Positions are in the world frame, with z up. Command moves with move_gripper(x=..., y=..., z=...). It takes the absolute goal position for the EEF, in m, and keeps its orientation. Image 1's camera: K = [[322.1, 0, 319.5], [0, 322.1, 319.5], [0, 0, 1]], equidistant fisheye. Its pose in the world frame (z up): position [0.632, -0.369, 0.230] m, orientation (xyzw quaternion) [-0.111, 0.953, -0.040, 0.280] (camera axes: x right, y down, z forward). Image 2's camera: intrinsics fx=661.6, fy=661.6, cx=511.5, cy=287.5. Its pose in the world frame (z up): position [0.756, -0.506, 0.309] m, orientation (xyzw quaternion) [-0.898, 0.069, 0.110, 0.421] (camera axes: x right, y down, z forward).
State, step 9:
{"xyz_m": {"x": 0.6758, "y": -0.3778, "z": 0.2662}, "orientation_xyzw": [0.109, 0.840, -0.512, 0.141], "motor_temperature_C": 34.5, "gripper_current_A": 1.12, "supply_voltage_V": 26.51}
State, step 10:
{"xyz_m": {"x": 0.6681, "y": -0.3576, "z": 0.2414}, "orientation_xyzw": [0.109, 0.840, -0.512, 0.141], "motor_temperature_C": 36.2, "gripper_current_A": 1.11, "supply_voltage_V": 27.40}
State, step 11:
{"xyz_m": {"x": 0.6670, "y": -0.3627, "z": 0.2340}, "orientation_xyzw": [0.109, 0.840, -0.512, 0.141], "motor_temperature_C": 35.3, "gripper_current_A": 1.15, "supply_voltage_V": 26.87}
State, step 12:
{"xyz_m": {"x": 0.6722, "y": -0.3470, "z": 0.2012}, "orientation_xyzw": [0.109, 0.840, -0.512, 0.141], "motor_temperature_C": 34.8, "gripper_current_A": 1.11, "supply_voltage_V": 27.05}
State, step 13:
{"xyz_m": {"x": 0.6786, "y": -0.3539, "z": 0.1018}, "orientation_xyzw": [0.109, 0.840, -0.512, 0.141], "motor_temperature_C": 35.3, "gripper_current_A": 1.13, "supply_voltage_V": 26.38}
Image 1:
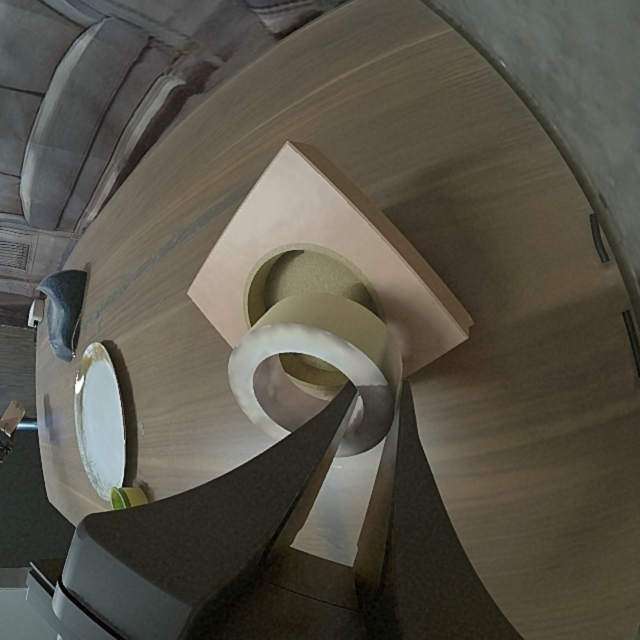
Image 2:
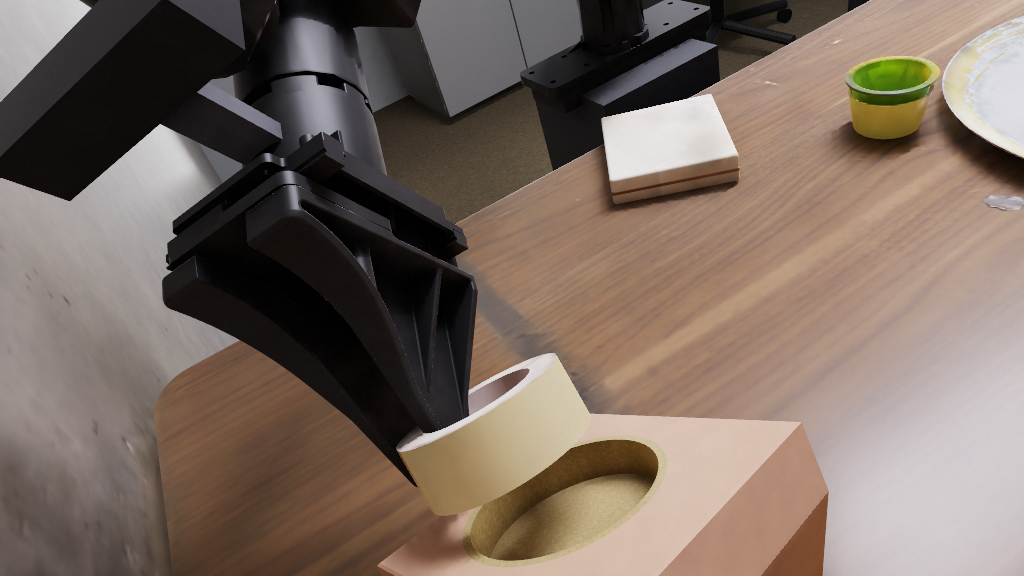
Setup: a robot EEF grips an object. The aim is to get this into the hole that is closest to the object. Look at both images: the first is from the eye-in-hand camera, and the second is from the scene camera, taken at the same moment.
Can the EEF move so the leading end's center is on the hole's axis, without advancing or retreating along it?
move_gripper(x=0.6937, y=-0.3624, z=0.1097)

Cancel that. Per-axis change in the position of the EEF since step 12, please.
{"x": 0.0064, "y": -0.0069, "z": -0.0994}

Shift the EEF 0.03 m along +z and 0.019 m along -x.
move_gripper(x=0.6596, y=-0.3539, z=0.1318)
